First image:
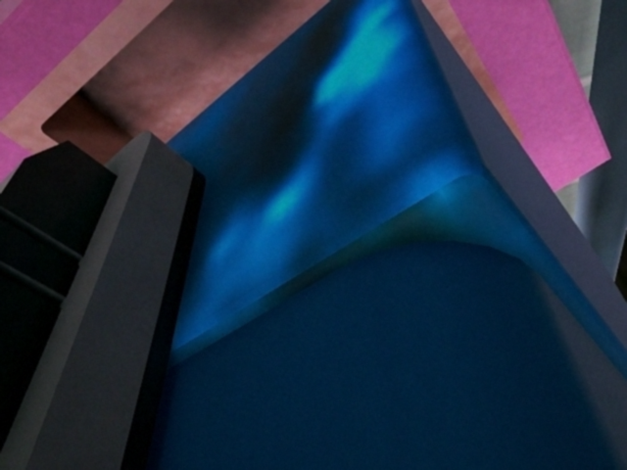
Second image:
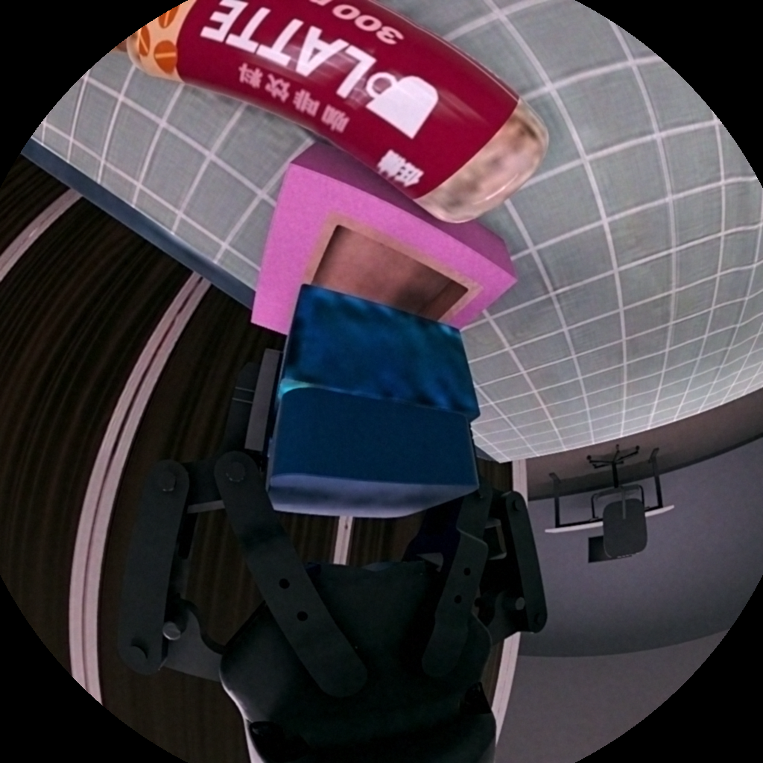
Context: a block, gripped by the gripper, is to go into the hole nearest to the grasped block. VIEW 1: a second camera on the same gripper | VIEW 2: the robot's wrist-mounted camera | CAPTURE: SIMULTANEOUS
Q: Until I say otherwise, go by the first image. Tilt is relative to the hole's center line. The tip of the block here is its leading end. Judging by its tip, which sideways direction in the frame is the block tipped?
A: Right
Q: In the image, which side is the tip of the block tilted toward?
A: Right
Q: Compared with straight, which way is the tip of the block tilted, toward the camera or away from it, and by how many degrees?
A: Away from the camera, 3°
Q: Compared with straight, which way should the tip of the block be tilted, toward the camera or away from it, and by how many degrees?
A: Toward the camera, 3°
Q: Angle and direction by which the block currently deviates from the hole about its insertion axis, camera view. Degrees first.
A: 3° counterclockwise
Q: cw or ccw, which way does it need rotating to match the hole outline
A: cw
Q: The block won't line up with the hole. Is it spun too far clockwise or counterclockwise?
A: It's spun 3° too far counterclockwise.
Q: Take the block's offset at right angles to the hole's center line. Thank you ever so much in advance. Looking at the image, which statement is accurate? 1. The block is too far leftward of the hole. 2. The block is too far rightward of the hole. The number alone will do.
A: 2
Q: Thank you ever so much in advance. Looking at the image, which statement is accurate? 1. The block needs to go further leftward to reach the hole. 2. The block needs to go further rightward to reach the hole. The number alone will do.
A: 1
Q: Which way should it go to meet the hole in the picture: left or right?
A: Left
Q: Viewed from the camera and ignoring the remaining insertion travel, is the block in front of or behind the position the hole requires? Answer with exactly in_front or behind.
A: behind
